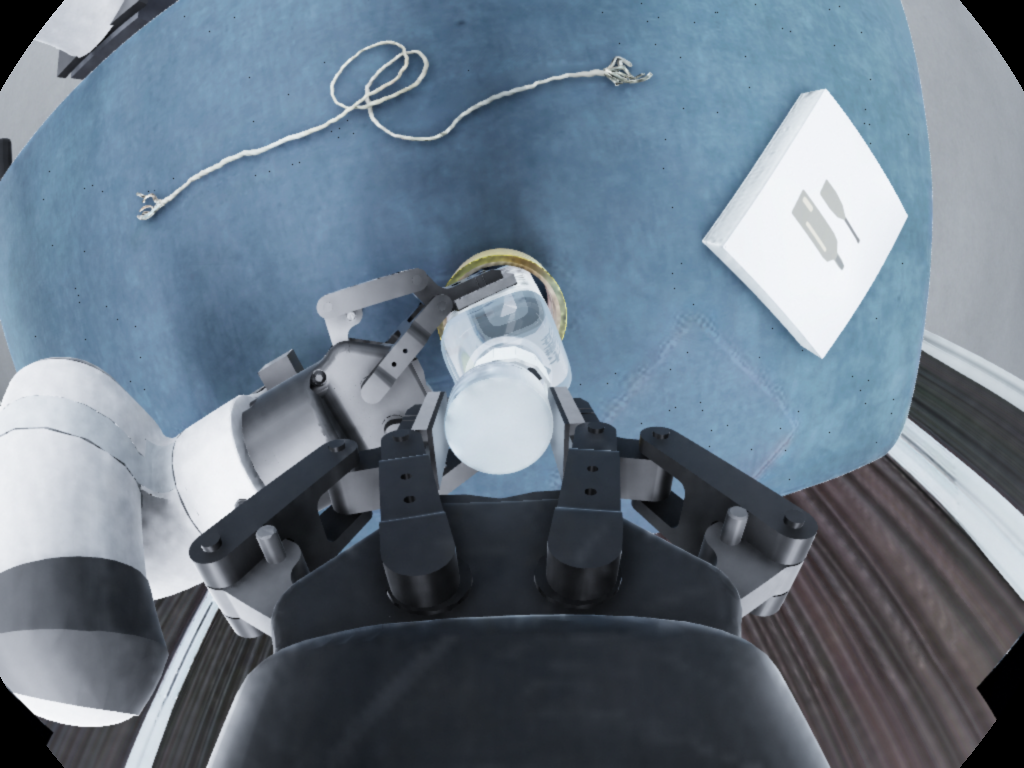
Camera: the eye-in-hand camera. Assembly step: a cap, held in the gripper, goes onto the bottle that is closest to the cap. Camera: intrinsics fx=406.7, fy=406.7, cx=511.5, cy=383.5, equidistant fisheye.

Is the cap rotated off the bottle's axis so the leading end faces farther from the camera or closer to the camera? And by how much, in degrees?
4 deg farther

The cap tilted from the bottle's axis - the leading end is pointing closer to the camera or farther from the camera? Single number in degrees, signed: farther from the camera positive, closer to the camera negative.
4

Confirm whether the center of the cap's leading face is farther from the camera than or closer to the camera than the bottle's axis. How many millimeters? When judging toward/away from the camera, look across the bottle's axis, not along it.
3.4 mm farther
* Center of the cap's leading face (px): [498, 409]
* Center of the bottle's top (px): [509, 398]
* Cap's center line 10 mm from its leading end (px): [498, 420]
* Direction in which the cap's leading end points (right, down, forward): [-0.04, -0.33, 0.94]
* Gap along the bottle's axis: 3.1 mm
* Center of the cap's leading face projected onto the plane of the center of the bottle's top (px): [498, 406]
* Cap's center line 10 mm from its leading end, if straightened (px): [498, 421]
